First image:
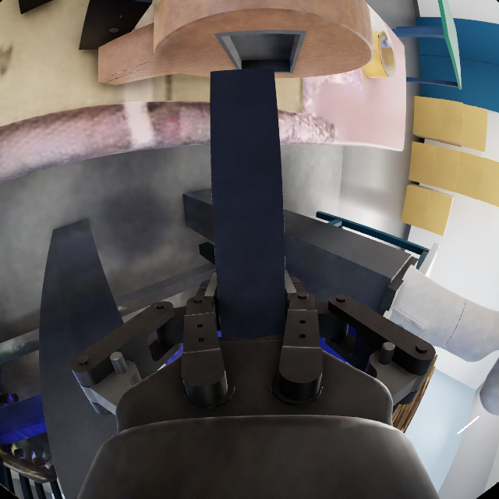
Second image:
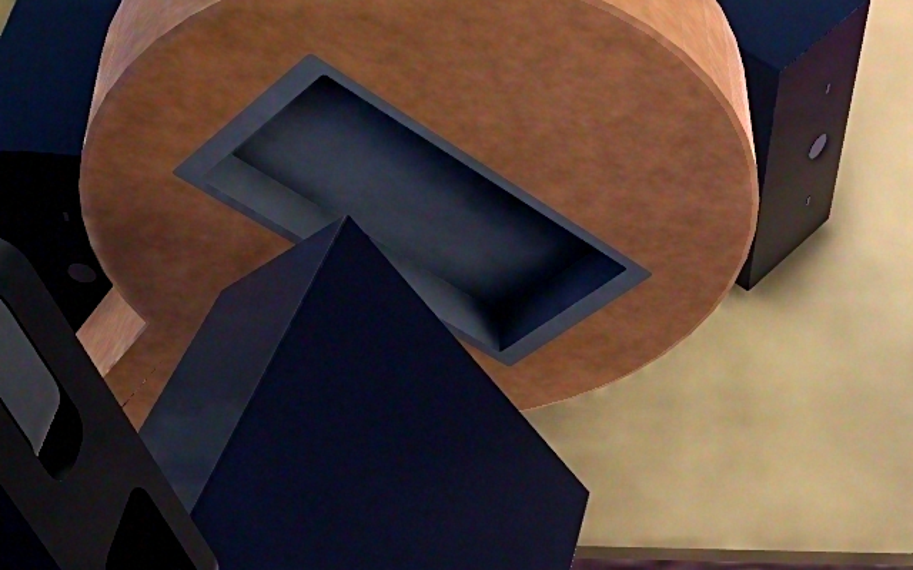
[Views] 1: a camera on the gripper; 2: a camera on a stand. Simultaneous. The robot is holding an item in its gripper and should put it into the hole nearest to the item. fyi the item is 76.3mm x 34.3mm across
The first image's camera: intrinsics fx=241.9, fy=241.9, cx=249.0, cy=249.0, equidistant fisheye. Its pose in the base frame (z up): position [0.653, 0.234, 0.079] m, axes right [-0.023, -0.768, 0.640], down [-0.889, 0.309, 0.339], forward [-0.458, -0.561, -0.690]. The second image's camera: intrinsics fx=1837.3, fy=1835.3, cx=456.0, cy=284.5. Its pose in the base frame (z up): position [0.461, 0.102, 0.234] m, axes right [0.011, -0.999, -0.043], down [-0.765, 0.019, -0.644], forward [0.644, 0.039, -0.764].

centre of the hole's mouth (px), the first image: (263, 57)
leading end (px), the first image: (243, 99)
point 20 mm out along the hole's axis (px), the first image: (264, 85)
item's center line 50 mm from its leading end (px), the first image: (245, 168)
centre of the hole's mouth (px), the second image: (419, 225)
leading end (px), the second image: (407, 392)
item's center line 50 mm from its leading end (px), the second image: (338, 562)
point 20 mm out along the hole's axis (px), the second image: (416, 302)
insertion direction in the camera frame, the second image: [0.01, -0.76, 0.64]
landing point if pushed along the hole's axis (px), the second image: (411, 285)
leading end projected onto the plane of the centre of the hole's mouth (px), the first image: (242, 62)
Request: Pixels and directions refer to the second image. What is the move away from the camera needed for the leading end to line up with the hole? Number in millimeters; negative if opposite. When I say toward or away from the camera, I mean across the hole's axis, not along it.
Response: -19
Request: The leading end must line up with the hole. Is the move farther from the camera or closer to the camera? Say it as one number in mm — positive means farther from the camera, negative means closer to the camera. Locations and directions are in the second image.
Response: -19
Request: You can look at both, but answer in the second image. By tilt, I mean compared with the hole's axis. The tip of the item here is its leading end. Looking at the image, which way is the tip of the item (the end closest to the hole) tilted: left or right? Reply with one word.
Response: right
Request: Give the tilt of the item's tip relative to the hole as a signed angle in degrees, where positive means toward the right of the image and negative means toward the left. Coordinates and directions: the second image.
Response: +13°
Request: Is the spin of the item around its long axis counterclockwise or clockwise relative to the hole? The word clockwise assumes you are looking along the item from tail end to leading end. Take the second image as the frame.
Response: clockwise
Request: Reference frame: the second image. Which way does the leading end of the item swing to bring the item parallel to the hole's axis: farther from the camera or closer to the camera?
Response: closer
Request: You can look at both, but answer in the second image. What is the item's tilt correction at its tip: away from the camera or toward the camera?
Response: The tip needs 15° toward the camera.
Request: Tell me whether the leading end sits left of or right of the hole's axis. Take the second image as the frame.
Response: left
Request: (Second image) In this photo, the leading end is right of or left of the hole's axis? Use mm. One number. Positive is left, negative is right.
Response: 1
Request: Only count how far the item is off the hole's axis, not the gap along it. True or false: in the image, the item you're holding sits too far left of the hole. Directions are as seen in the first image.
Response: True
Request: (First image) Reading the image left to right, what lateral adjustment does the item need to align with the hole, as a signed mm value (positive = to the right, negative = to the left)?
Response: +14 mm
